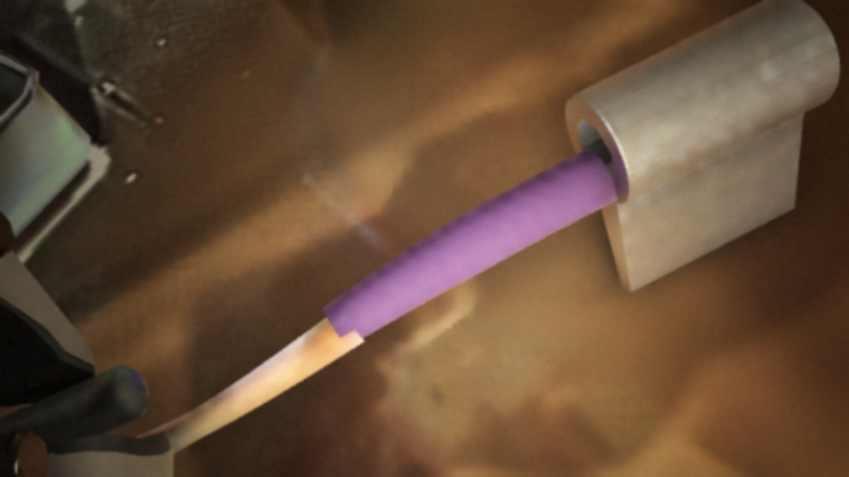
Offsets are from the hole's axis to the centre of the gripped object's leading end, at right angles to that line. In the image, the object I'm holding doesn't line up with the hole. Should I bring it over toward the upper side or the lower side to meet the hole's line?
upper
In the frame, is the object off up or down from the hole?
down
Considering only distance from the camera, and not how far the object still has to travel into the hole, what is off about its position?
It is too far from the camera
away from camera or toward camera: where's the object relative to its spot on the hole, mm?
away from camera, 2.2 mm
